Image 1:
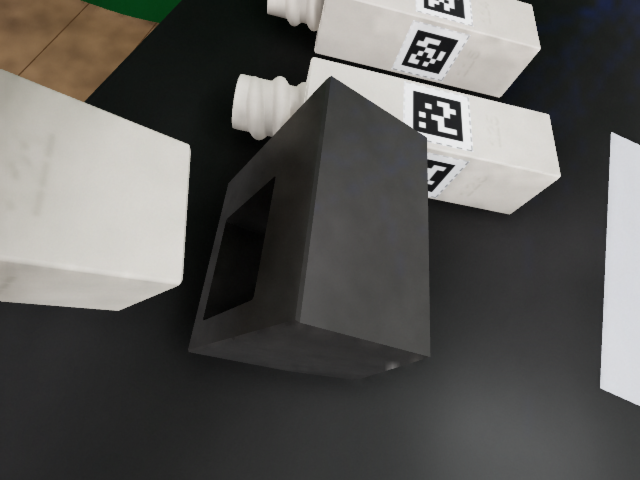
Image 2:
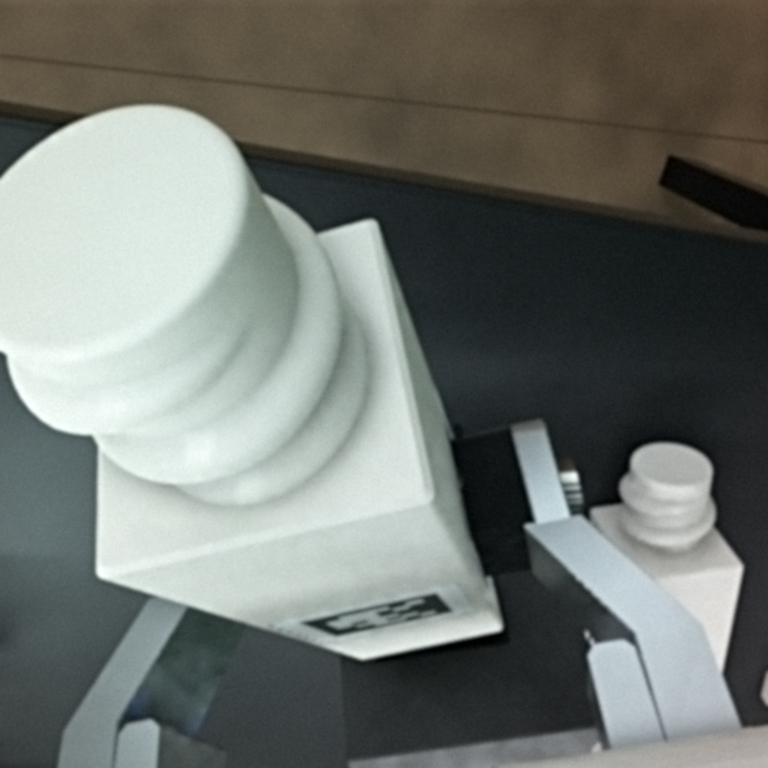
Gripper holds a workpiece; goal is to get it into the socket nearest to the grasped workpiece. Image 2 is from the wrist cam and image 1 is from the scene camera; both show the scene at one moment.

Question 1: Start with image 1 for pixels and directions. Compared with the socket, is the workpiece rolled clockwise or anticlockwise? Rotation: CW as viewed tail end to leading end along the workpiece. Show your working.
Across its leading end, its midline runs from (148, 300) to (160, 172)
Matched to the socket, that would run from (147, 300) to (160, 171)
So it's rolled about 2° anticlockwise
Final answer: anticlockwise

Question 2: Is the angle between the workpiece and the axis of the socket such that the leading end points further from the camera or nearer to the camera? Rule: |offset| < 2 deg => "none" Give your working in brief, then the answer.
If it were straight, the workpiece would be seen about 83° from end-on
It's seen about 69° from end-on
Its tail end leans 83 - 69 = 14° nearer to the camera, so its leading end points further from the camera
Final answer: further

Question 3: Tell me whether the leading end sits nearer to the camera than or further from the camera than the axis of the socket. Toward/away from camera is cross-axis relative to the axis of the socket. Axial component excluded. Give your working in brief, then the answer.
Image 1: leading end at (154, 232), socket at (237, 251)
Image 2: leading end at (417, 571), socket at (431, 585)
Let g be the gap along the axis, d the offset away from image 1's camera, and s the offset downward in image 1
s ≈ 1.8 mm
In image 1 it looks 19.1 mm out along the axis: 0.95 g + 0.31 d = 19.1
In image 2 it looks 3.0 mm out along the axis: 0.37 g + 0.9 d + 0.22 s = 3.0
Solving: g = 22.1 mm, d = -6.2 mm
Final answer: nearer

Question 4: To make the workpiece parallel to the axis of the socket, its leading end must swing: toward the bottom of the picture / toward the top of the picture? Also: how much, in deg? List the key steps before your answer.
Leading end at (154, 232)
20 mm back along its center line: (53, 209)
If it were straight, that would be at (55, 200)
The difference has a component of 9.4 px toward the bottom of the picture
At about 5.05 px/mm, that's 9.4 / 5.05 = 1.9 mm
Its tail end leans asin(1.9 / 20) = 5° that way, so its leading end points toward the top of the picture
Final answer: 5 deg down

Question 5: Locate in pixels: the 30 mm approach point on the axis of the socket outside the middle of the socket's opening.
(119, 212)

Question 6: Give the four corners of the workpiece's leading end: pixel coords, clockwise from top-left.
(133, 194), (192, 144), (184, 285), (120, 311)

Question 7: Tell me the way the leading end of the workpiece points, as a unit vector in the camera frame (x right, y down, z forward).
[0.70, 0.21, 0.69]

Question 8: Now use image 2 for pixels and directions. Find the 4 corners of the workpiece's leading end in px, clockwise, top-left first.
(340, 519), (470, 489), (503, 630), (360, 659)

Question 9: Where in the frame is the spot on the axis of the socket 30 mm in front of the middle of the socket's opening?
(431, 532)

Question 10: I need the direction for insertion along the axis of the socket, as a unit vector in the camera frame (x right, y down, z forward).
[0.05, 0.62, 0.79]

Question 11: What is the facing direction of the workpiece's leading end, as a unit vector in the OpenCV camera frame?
[0.21, 0.42, 0.88]

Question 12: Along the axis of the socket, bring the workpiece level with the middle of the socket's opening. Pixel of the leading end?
(418, 607)

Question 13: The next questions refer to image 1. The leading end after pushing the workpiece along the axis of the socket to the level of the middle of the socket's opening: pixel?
(242, 260)

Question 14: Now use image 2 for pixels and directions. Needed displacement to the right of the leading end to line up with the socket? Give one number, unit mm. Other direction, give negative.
3.4
